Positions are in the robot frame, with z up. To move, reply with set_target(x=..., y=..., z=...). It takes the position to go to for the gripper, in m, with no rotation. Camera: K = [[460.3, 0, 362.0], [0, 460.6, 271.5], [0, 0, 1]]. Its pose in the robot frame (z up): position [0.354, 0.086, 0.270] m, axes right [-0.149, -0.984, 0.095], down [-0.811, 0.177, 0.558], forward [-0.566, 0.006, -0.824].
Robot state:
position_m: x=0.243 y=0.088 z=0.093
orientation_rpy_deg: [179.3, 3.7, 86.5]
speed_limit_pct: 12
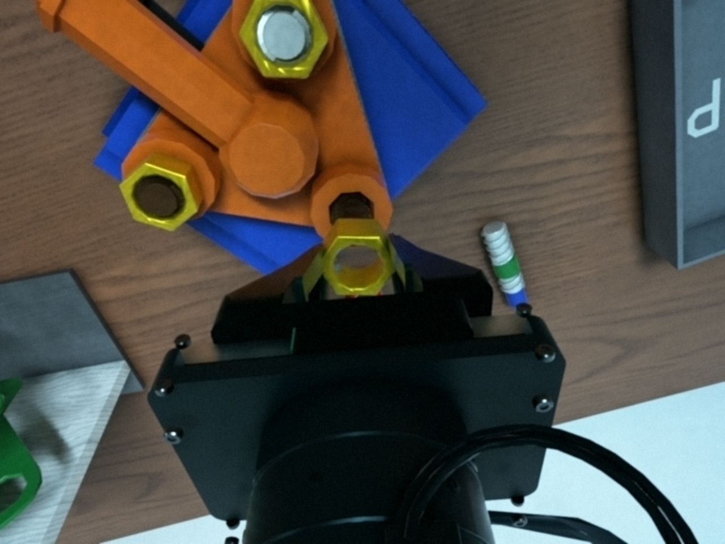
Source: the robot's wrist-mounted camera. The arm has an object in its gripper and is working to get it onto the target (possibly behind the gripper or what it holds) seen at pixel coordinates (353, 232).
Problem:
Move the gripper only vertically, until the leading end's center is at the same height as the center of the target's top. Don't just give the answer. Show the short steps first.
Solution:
Now at x=0.243 y=0.088 z=0.093
Move by x=0.000 y=0.000 z=-0.020
x: 0.243 + 0.000 = 0.243
y: 0.088 + 0.000 = 0.088
z: 0.093 - 0.020 = 0.073
Final answer: set_target(x=0.243, y=0.088, z=0.073)
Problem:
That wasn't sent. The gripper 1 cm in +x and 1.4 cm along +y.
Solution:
set_target(x=0.253, y=0.102, z=0.093)
